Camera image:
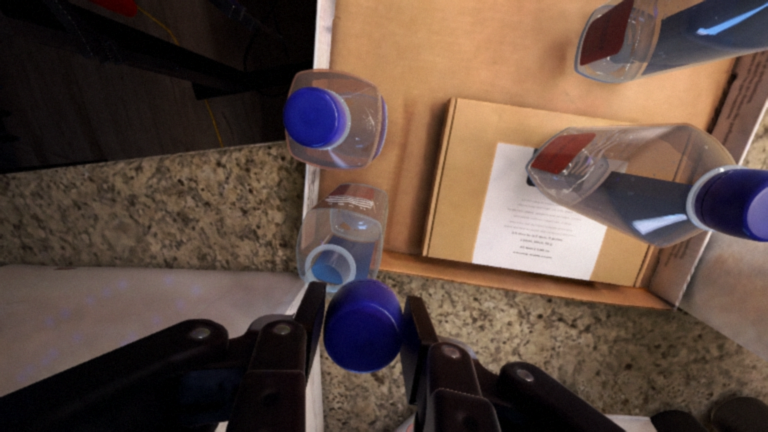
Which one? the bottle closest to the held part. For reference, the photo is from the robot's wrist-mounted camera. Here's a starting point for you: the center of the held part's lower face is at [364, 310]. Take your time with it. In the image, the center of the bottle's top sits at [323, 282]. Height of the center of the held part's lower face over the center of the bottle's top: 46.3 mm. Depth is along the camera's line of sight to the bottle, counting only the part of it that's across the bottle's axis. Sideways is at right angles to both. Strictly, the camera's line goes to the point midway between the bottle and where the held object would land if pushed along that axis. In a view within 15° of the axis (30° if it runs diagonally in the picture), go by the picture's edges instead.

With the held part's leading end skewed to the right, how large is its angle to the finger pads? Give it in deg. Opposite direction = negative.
0

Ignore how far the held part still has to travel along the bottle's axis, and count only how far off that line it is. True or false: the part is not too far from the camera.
True

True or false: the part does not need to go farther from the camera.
False
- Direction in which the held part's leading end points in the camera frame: [-0.03, -0.19, 0.98]
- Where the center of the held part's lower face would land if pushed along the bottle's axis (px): [373, 266]
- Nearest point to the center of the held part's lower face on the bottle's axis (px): [298, 330]
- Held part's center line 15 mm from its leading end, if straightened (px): [360, 332]

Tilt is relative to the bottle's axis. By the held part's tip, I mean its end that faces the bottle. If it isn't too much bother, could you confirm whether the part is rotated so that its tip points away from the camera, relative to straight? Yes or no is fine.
Yes

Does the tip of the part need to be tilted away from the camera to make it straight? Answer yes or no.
no
